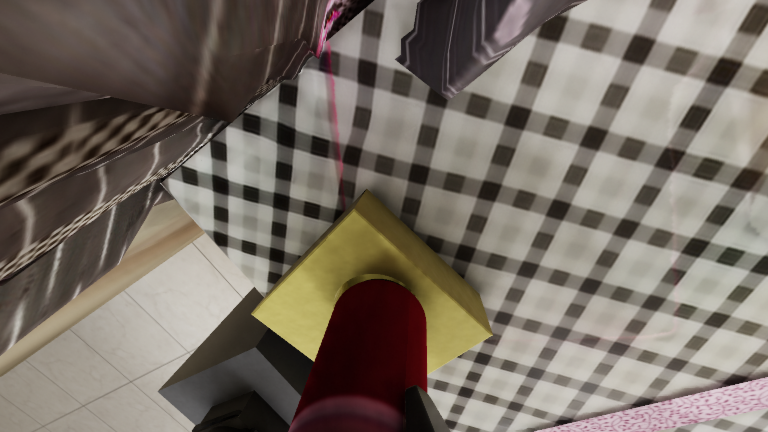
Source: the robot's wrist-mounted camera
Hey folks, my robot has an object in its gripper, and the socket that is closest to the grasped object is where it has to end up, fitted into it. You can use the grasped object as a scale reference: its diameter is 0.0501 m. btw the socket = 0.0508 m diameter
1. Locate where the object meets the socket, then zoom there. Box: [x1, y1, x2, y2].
[210, 132, 510, 432]
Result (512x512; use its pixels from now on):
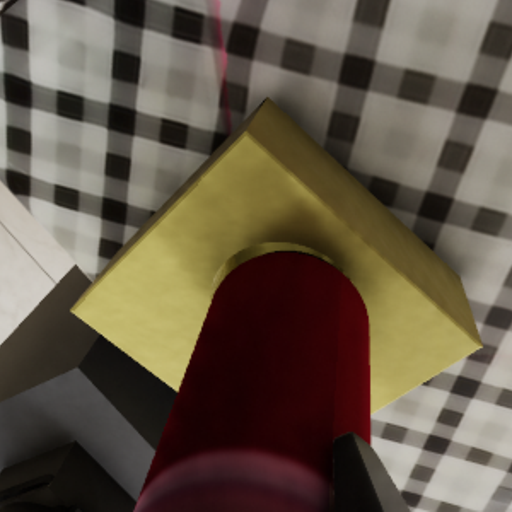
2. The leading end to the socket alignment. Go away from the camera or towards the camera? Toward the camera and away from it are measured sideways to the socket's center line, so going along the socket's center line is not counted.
Away
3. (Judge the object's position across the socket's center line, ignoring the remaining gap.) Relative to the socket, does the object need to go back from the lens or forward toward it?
Back from the lens, 2.4 mm.
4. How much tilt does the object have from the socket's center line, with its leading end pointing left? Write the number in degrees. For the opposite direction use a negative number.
0
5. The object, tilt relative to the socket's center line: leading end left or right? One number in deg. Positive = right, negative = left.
0
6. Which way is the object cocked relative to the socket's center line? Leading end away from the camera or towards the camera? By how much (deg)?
8 deg away
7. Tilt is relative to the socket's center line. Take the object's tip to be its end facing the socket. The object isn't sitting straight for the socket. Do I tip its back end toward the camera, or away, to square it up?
Away
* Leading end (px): [290, 311]
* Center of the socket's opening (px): [283, 306]
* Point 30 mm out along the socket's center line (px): [268, 380]
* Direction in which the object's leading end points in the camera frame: [0.09, -0.22, 0.97]
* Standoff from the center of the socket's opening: 4.4 mm
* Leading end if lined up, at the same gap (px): [282, 315]
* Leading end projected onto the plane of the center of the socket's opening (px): [292, 302]
